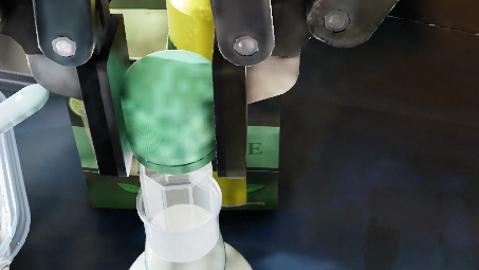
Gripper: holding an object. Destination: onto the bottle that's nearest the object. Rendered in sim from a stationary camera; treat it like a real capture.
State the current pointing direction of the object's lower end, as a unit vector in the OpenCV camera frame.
[0.04, 0.72, 0.69]

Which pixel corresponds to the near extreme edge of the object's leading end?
[181, 174]

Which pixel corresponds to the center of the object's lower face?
[177, 138]

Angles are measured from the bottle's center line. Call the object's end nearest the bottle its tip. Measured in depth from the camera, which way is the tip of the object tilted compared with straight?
Away from the camera

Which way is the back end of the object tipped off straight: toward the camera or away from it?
The back end is tipped toward the camera.

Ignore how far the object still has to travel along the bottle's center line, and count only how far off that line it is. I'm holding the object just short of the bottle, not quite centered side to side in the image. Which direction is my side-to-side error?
Rightward.

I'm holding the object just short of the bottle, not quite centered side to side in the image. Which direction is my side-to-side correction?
Leftward.

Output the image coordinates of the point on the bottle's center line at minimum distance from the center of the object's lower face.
[173, 146]

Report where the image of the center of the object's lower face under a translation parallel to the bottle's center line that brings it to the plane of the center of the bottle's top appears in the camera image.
[179, 154]

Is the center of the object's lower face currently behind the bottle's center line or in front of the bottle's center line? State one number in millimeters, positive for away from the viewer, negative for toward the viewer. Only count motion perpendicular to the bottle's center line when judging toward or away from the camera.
2.8

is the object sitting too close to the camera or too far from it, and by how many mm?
too far from the camera, 2.8 mm

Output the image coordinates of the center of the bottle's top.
[175, 162]

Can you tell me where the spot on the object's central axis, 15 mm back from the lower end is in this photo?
[172, 98]

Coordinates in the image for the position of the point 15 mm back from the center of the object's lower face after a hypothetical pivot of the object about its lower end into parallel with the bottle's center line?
[173, 95]

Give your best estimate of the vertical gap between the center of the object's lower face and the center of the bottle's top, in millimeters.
6.1
